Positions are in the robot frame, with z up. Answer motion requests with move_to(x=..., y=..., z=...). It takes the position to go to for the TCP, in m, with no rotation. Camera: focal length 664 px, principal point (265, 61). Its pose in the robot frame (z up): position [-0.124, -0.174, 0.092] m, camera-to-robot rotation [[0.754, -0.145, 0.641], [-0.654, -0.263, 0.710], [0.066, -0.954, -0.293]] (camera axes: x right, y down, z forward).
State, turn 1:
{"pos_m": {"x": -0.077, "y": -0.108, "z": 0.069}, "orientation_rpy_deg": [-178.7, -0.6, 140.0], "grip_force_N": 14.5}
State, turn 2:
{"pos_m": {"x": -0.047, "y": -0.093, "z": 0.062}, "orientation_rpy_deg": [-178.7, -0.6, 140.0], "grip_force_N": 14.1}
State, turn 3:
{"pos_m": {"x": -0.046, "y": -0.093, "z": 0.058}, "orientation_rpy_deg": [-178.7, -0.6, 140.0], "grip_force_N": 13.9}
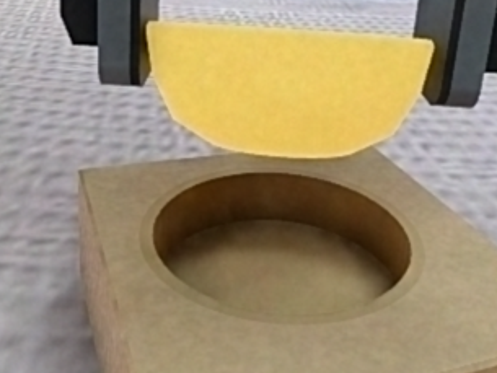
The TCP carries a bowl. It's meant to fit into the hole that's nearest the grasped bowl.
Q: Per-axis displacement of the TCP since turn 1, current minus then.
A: {"x": 0.031, "y": 0.015, "z": -0.011}

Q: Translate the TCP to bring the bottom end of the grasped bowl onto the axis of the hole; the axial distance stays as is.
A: move_to(x=-0.044, y=-0.093, z=0.058)
